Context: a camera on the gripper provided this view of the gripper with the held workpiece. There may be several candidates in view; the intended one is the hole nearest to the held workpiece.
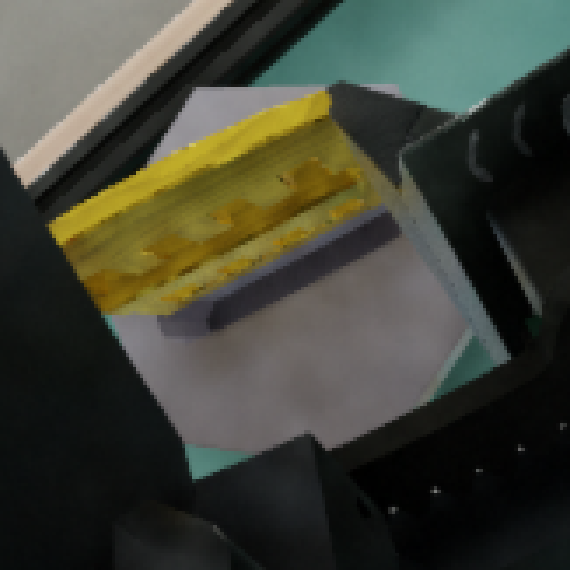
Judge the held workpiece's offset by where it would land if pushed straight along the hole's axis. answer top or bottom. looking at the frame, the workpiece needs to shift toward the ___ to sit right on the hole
bottom

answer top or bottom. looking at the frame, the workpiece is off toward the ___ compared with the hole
top
